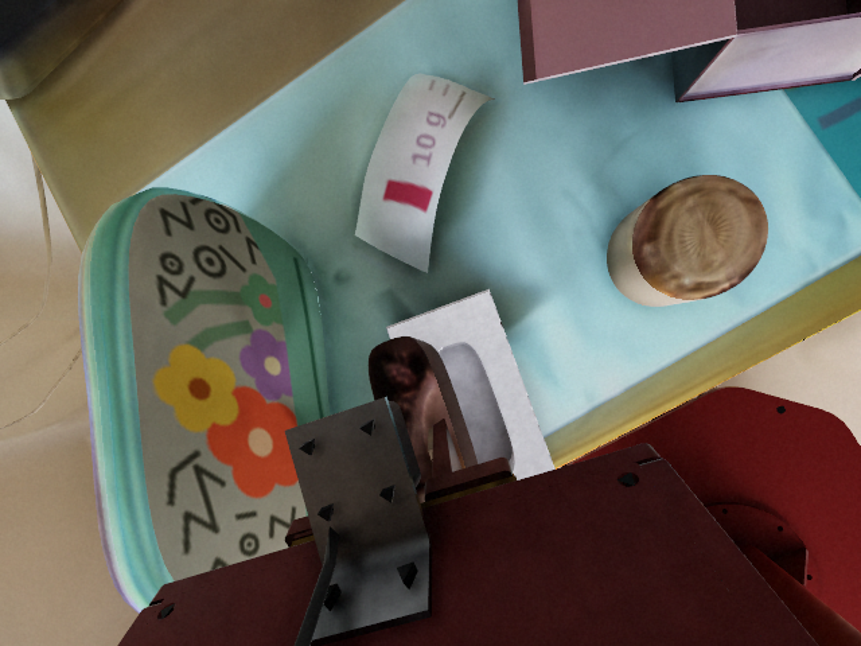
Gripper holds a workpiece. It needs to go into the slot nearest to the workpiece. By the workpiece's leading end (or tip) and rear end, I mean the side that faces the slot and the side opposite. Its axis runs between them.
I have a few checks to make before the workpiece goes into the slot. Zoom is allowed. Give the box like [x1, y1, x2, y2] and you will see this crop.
[320, 300, 590, 570]
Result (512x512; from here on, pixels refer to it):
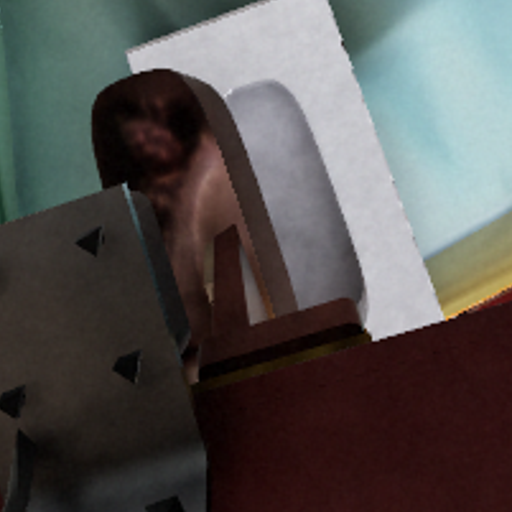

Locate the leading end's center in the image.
(218, 230)

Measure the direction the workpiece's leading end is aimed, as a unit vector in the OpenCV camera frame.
[0.20, 0.11, 0.97]

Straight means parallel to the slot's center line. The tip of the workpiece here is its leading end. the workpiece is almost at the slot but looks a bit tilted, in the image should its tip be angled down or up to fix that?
its tip should be angled up.

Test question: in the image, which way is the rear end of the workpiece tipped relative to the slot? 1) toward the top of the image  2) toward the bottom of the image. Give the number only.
1

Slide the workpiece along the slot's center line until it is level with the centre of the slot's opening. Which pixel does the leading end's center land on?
(231, 204)

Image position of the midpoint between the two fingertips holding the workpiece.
(194, 233)

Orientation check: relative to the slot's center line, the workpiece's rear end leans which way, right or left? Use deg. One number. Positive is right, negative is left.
-4

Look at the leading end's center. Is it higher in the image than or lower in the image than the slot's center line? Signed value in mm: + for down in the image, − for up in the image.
-1.9

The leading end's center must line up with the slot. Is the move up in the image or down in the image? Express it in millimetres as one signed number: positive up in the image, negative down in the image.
-1.9

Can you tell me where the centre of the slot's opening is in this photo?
(290, 211)
